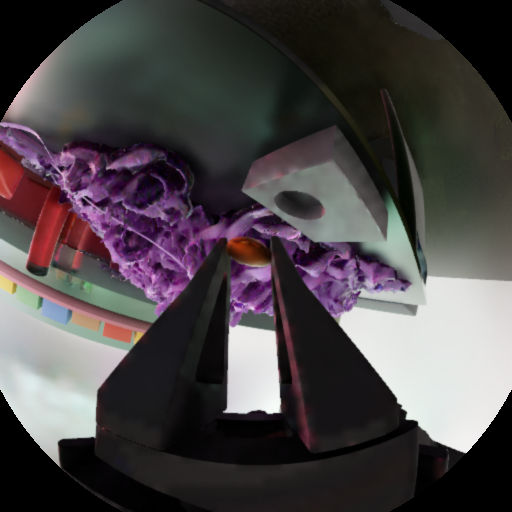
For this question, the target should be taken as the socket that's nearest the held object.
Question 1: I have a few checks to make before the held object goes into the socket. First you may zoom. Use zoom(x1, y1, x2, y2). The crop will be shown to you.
zoom(200, 140, 380, 320)
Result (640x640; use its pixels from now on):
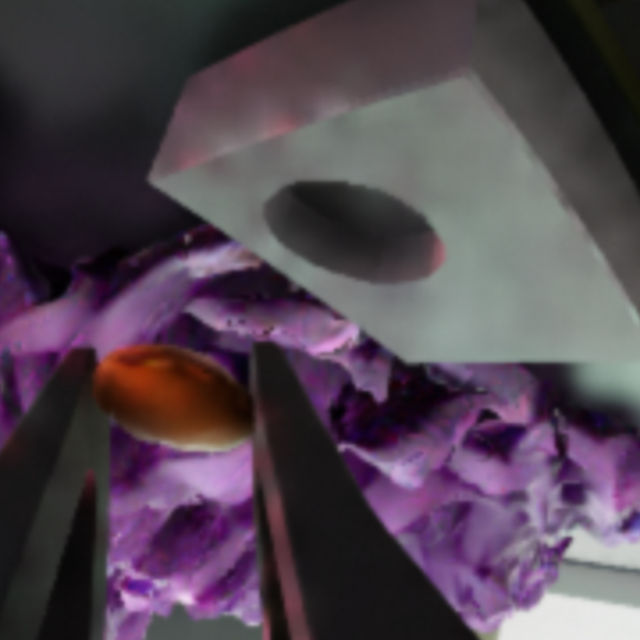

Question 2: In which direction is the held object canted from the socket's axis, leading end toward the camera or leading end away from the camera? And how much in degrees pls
away, 1°

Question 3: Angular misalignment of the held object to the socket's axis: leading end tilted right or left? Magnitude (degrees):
left, 2°

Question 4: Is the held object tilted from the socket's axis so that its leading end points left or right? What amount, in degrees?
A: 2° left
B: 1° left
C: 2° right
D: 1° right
A

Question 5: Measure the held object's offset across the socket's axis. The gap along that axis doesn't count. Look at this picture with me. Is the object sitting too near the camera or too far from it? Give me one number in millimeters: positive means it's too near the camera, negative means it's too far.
-10 mm

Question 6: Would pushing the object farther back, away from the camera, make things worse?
Yes
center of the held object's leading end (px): x=188, y=352
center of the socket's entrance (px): x=353, y=237
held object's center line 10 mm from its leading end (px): x=167, y=426
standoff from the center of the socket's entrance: 17 mm
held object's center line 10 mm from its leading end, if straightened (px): x=164, y=426
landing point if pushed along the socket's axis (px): x=226, y=236
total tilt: 2°
